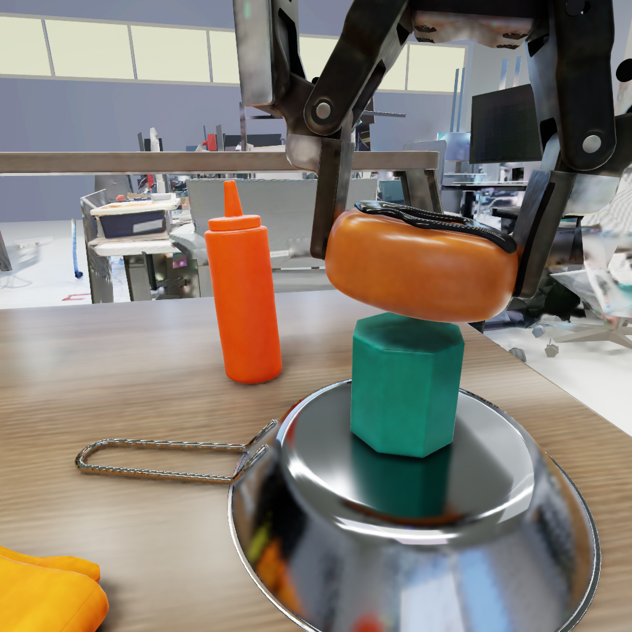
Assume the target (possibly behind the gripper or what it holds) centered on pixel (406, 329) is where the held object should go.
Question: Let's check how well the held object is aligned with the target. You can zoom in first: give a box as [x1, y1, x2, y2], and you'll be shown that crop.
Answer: [240, 140, 500, 400]
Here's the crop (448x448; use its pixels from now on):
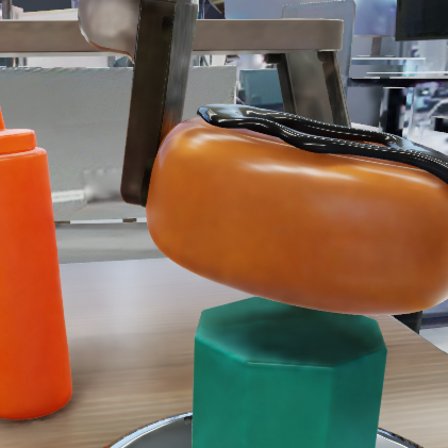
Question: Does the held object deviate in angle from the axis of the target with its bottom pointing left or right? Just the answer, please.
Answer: left
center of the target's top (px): x=287, y=327
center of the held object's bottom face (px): x=293, y=268
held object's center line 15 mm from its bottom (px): x=309, y=194
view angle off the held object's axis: 74 deg
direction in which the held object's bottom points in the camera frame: [-0.13, 0.92, 0.36]
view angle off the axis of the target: 69 deg
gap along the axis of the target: 12.7 mm
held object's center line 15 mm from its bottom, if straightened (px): x=298, y=193
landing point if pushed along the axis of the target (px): x=288, y=326
